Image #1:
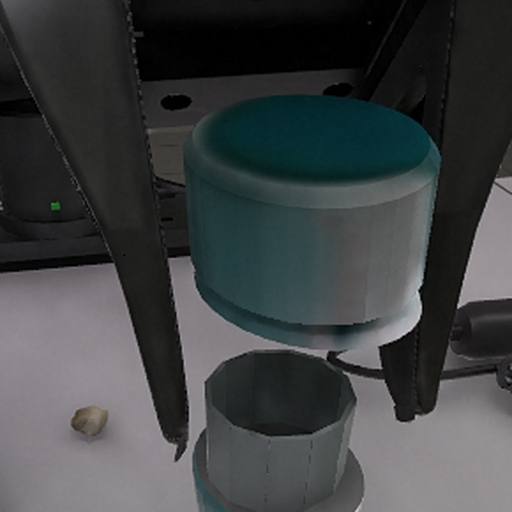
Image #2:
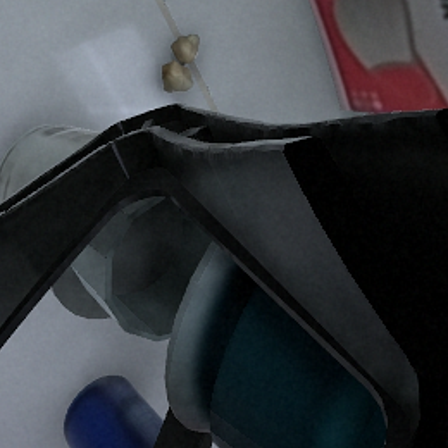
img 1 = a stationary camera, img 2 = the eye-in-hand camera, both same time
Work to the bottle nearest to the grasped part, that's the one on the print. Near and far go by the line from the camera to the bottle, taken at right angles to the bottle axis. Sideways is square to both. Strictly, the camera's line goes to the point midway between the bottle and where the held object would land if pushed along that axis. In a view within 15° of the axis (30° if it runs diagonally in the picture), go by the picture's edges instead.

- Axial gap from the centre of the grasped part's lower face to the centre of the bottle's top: 24.6 mm
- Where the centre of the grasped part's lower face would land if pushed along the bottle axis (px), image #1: (294, 395)
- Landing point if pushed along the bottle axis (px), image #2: (181, 252)
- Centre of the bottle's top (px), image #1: (279, 390)

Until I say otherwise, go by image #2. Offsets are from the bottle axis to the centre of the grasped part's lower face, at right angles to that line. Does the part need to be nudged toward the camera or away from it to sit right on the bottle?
Away from it
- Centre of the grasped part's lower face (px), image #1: (304, 282)
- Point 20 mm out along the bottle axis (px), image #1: (285, 301)
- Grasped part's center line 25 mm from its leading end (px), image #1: (319, 123)
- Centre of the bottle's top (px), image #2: (179, 268)

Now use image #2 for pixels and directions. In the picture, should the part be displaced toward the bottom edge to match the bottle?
Yes

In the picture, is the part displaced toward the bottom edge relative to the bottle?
No
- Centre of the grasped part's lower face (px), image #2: (277, 306)
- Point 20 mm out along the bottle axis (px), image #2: (251, 313)

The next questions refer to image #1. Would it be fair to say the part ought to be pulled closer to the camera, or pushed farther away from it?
pushed

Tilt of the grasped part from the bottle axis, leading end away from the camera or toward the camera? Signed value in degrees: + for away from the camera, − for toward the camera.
0.6
